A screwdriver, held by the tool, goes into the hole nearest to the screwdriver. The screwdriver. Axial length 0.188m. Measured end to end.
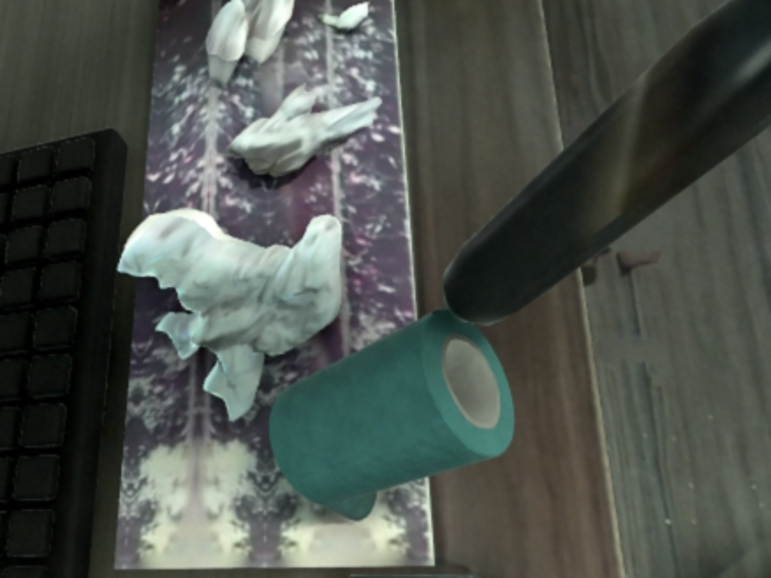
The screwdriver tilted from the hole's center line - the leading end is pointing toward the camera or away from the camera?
Away
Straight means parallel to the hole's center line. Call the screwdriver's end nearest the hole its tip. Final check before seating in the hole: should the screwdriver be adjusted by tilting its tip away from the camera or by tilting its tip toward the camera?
It should be adjusted by tilting its tip 11.0° toward the camera.
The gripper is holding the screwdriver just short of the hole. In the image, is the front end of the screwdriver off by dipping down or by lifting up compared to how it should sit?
down
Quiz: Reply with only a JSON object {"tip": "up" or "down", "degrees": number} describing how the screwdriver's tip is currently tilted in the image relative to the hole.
{"tip": "down", "degrees": 10.7}
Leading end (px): (457, 306)
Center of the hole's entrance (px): (472, 380)
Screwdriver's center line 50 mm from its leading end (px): (651, 143)
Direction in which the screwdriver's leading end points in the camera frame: [-0.46, 0.43, 0.78]
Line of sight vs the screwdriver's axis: 55.4°
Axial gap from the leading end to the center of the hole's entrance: 2.6 mm
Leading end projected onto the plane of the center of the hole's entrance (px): (448, 311)
